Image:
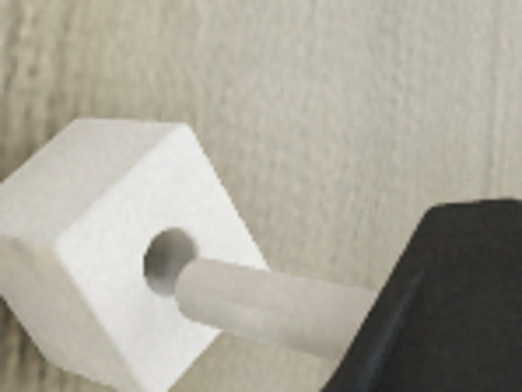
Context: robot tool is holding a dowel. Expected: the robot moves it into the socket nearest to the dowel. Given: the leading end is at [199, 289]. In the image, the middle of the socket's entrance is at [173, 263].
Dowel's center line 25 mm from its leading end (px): [336, 322]
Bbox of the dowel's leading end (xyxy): [173, 256, 224, 322]
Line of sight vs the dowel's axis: 41°
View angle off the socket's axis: 40°
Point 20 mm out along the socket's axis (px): [271, 283]
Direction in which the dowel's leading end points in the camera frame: [-0.71, -0.02, 0.70]
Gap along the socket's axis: 11 mm
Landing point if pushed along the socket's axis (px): [150, 278]

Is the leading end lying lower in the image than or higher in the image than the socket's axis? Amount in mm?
Lower, 3 mm

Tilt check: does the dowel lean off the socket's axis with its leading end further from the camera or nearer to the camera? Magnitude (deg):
0°

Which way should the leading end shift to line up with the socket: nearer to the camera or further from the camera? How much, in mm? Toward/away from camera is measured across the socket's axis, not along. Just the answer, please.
Further, 4 mm

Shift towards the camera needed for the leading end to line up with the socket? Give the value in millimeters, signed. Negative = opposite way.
-4

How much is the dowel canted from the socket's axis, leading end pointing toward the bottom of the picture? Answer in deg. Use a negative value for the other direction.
-1
